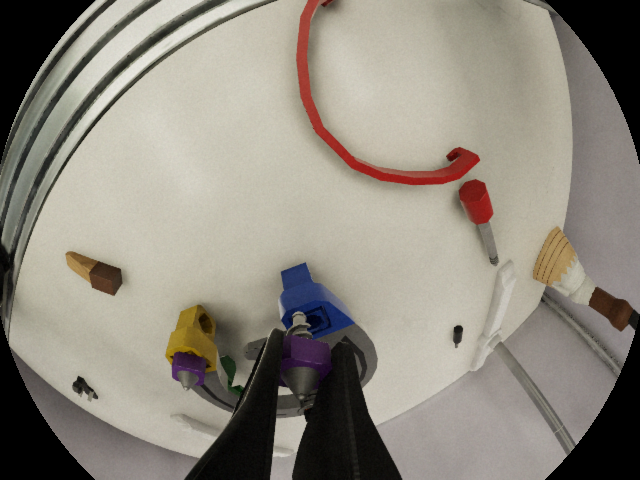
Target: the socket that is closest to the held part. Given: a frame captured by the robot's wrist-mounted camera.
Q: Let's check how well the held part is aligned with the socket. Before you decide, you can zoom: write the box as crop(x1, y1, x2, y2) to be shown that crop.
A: crop(220, 220, 380, 380)
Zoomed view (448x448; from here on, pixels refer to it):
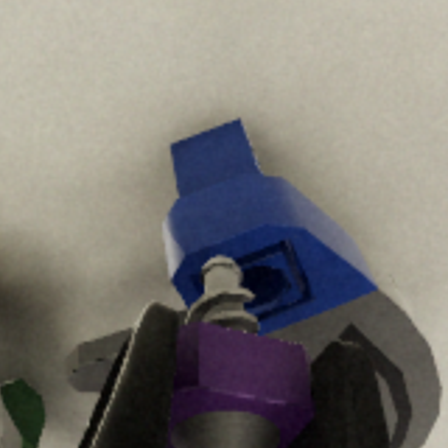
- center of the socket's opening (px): (256, 290)
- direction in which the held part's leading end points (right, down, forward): [-0.09, -0.42, 0.90]
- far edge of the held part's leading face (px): (224, 278)
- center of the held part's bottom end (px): (220, 266)
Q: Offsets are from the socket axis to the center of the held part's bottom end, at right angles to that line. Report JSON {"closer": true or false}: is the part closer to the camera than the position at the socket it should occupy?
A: {"closer": true}
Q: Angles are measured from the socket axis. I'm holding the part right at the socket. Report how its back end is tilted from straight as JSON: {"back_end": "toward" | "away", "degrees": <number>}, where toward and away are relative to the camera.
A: {"back_end": "toward", "degrees": 4}
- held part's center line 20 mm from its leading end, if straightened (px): (244, 358)
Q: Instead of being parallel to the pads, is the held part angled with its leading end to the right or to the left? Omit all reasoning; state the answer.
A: left
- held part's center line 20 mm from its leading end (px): (223, 358)
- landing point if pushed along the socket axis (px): (213, 237)
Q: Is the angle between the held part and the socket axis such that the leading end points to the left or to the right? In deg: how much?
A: 8° right
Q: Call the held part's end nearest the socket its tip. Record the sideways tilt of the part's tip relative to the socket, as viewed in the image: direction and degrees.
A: Right, 8°
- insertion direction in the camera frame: [-0.24, -0.44, 0.86]
